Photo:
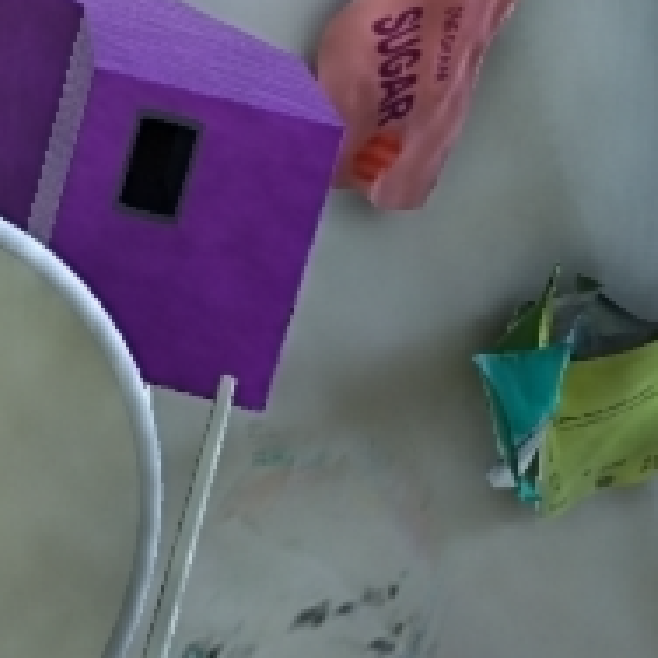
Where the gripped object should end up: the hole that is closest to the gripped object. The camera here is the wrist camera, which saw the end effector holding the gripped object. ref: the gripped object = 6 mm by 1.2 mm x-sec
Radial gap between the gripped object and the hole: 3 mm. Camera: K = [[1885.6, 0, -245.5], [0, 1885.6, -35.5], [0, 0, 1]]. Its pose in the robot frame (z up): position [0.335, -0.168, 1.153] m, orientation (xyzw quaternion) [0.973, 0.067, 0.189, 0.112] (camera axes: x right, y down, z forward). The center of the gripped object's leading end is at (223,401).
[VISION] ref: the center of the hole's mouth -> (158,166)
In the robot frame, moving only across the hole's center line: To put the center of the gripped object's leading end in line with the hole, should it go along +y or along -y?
-y

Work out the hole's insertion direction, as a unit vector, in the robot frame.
[0.48, 0.00, -0.88]

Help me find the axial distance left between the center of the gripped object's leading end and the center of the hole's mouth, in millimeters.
79.0

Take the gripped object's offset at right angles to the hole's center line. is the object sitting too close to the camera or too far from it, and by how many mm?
too close to the camera, 1.6 mm

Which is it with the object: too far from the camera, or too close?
Too close to the camera, 1.6 mm.

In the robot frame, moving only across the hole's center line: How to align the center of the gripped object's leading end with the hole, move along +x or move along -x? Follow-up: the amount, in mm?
0.4 mm +x

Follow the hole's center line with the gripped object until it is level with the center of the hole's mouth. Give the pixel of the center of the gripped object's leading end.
(157,154)

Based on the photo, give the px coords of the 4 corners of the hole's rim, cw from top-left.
(142,115), (198,129), (174,217), (118,203)

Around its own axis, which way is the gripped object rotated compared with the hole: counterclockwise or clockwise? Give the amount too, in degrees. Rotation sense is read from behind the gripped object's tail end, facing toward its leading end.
4 degrees counterclockwise

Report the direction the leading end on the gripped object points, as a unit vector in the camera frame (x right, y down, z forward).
[0.33, -0.14, 0.93]

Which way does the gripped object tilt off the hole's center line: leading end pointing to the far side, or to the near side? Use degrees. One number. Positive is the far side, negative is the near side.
5

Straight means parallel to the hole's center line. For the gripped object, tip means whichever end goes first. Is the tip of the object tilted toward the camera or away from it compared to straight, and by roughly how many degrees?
Away from the camera, 5°

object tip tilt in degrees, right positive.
10

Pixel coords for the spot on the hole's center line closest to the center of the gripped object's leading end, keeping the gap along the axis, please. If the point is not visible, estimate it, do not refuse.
(224,418)

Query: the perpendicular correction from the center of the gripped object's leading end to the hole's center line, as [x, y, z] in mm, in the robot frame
[0.4, -1.5, 0.2]

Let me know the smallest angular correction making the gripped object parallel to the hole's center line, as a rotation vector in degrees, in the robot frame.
[0, 11, 0]

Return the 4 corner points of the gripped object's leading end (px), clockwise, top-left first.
(223,368), (237,371), (224,434), (210,430)

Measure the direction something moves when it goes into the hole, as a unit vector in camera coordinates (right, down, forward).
[0.14, -0.17, 0.98]

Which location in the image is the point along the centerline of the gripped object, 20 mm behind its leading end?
(199,494)
